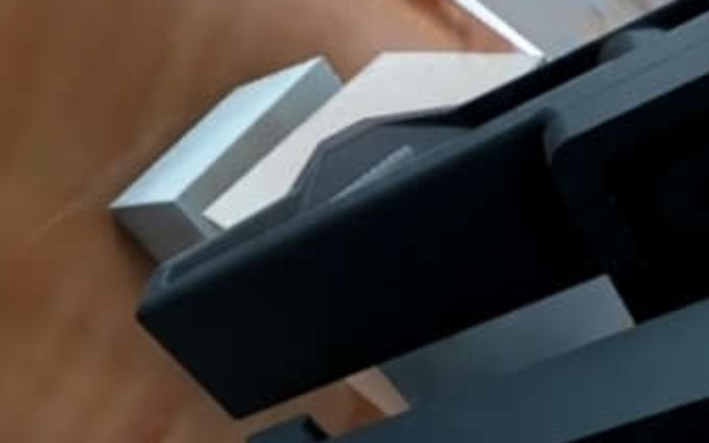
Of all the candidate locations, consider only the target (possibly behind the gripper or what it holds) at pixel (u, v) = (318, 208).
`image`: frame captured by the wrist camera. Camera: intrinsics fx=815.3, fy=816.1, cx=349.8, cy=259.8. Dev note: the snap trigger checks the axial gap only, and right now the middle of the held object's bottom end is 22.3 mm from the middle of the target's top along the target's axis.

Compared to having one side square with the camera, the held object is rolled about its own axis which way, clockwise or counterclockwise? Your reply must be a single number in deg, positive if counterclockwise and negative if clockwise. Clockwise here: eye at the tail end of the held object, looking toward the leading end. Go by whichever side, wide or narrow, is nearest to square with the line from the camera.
-28
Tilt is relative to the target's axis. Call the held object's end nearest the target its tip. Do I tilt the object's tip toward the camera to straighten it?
Yes.
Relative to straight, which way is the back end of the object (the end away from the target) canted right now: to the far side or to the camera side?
Camera side
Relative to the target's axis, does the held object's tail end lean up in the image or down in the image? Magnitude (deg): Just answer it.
down, 11°
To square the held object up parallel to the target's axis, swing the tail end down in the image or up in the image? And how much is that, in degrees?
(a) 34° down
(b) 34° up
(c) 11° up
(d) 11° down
c
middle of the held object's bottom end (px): (362, 221)
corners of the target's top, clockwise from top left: (169, 200), (321, 54), (440, 215), (315, 362)
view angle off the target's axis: 30°
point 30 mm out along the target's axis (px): (379, 204)
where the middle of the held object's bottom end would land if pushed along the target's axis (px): (318, 222)
